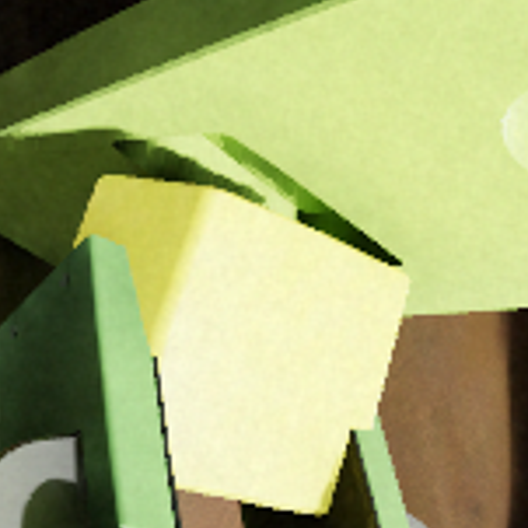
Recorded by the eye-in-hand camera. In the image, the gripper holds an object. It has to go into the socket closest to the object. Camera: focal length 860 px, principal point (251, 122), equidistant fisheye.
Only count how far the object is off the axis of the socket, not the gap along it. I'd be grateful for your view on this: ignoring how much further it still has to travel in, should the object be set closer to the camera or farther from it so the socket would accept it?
farther
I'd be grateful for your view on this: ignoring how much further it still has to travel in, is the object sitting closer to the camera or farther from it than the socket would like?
closer
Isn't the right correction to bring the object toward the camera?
No
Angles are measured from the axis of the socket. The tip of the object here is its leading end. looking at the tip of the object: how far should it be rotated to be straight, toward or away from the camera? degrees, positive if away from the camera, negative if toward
+12°
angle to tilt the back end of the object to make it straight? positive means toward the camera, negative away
+12°
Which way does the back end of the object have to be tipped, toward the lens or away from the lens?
Toward the lens
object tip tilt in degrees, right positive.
-3
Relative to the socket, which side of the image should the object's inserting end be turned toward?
Right
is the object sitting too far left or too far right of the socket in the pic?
too far right
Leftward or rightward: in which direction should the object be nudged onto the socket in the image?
Leftward
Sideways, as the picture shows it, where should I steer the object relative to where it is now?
Further left
